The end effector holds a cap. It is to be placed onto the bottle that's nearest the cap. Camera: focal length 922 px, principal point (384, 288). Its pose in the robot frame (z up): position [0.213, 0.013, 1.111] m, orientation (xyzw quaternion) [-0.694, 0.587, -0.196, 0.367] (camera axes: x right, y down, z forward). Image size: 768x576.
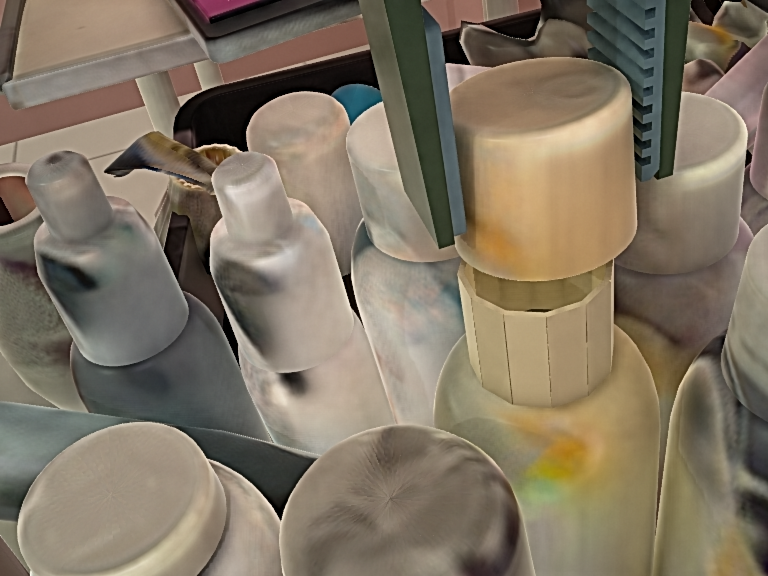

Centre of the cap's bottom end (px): (543, 230)
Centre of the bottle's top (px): (534, 263)
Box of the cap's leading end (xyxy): [454, 185, 636, 282]
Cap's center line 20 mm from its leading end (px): (535, 149)
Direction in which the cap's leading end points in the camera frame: [0.19, 0.81, 0.56]
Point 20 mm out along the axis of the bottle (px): (529, 189)
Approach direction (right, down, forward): [0.16, 0.74, 0.65]
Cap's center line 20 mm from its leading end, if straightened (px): (539, 154)
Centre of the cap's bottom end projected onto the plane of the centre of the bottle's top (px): (544, 245)
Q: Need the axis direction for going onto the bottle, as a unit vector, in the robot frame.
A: [0.00, 0.00, -1.00]
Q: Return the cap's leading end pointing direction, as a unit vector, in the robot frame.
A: [-0.11, -0.06, -0.99]
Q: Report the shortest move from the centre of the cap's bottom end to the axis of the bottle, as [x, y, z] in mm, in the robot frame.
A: [-6.3, 1.5, 0.0]
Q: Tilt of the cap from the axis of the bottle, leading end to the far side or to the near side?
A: Near side
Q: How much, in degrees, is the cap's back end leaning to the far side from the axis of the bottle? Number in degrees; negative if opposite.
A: 7
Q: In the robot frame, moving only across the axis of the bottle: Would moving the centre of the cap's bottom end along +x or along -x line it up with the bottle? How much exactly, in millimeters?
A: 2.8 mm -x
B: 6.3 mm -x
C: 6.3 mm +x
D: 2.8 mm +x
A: B
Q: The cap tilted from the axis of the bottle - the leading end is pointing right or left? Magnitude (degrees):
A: 2° right
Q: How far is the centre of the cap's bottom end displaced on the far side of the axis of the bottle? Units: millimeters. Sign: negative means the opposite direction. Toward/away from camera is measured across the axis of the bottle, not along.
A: 6.0
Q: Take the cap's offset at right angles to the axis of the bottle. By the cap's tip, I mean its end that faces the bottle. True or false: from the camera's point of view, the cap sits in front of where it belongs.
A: False
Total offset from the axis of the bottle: 6.4 mm
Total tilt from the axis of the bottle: 7°
